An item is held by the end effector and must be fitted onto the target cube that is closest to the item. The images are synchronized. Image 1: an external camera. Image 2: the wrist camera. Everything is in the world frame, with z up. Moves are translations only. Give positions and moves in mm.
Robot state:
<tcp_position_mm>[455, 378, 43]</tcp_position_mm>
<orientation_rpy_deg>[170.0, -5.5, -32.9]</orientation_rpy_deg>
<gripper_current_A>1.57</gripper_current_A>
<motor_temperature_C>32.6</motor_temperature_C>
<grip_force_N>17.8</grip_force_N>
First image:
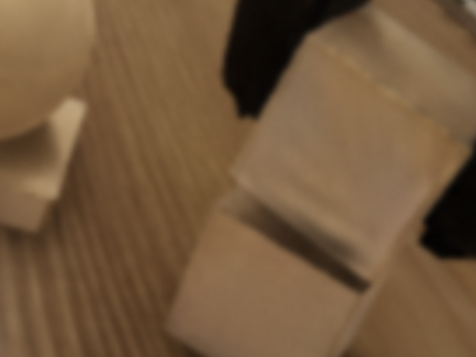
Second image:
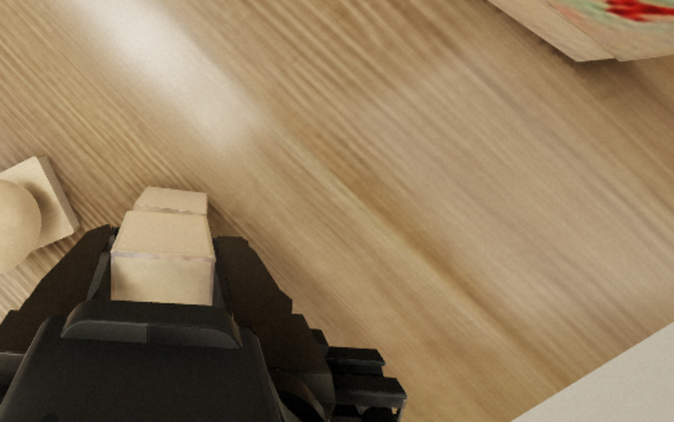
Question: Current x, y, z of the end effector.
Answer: [455, 378, 43]
